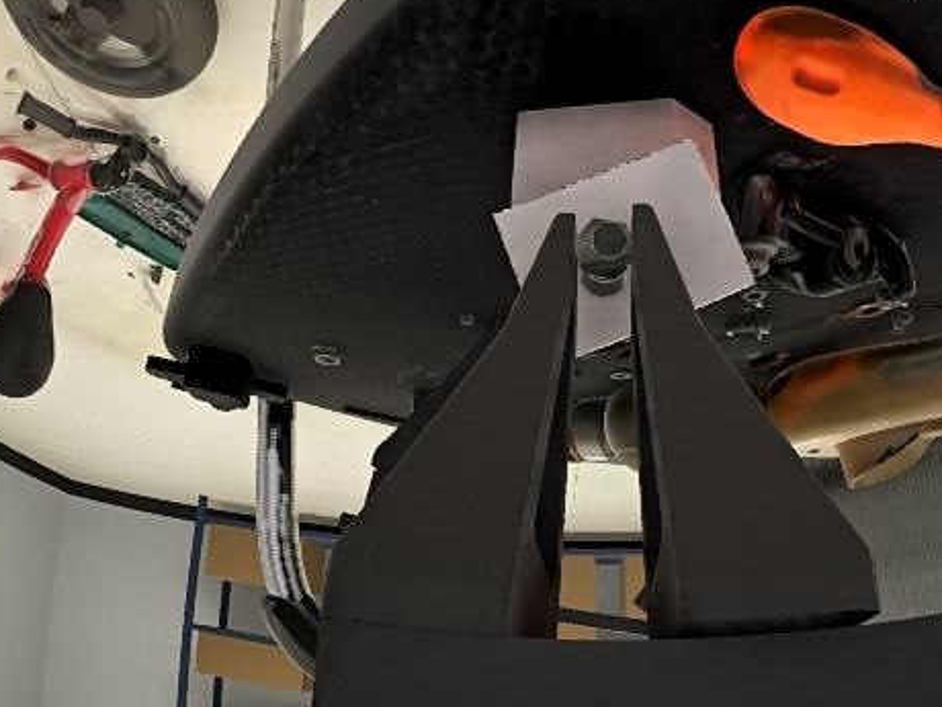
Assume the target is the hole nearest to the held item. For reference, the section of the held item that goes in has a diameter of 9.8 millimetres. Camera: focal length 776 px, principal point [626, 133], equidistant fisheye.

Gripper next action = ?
Move the held item 1.7 mm down in the image. Then slide it straight in.
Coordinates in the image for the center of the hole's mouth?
[603, 273]
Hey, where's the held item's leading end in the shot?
[605, 259]
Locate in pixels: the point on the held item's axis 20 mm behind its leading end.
[607, 248]
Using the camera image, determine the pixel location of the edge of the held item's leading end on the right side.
[629, 259]
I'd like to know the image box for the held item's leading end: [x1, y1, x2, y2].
[581, 236, 628, 283]
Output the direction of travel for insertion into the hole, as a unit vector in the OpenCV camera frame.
[-0.04, 0.27, 0.96]
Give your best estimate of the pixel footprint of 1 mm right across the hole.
4.6
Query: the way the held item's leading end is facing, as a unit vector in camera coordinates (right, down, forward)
[-0.05, 0.26, 0.96]
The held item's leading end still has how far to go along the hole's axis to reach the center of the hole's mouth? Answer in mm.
Hard to tell from nearly end-on: probably 0 to 17 mm. A look from the side would settle it.
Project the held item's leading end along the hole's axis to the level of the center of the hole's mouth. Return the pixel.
[604, 266]
